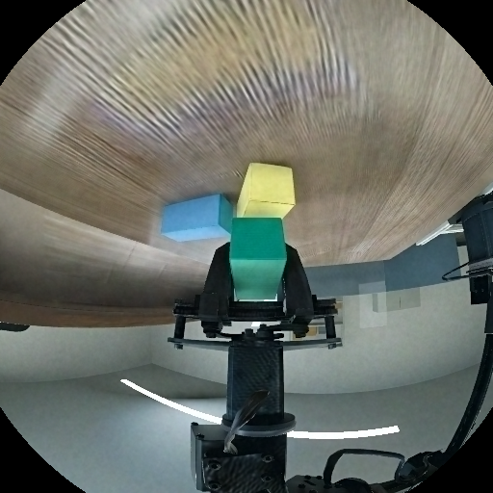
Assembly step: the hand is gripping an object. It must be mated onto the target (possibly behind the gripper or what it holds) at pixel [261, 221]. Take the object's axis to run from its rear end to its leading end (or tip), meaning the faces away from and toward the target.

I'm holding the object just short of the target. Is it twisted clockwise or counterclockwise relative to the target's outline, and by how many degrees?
Counterclockwise, 11 degrees.
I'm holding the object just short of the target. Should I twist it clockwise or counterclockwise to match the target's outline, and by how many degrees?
Clockwise, 11 degrees.
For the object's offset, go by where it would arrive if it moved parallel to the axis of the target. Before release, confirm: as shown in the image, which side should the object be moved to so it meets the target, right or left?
Right
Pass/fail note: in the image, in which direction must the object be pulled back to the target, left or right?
Right
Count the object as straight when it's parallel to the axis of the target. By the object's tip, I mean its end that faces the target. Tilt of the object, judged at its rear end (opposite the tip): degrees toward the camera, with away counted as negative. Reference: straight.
20°
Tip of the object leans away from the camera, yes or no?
Yes
